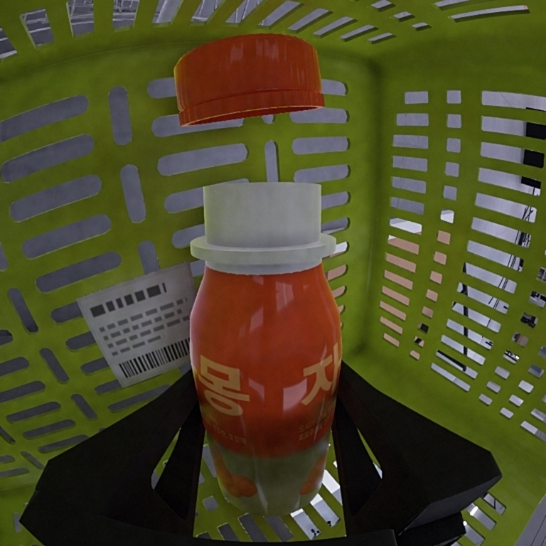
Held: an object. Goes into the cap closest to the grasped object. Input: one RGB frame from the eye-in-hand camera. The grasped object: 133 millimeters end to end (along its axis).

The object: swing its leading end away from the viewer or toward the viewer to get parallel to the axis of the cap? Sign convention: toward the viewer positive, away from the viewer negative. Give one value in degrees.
14
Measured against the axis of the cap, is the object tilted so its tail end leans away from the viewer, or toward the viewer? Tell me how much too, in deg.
toward, 14°
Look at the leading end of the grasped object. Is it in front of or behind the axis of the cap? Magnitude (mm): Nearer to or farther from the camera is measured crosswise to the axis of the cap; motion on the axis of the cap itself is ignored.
Hard to tell from this view: somewhere between 18.0 mm in front and 6.0 mm behind. I'd look again from closer, or from another side.
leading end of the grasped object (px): [262, 185]
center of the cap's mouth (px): [252, 114]
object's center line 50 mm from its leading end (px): [265, 341]
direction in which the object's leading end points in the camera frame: [-0.01, -0.96, -0.27]
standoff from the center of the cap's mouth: 21.0 mm
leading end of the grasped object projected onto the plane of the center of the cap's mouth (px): [252, 114]
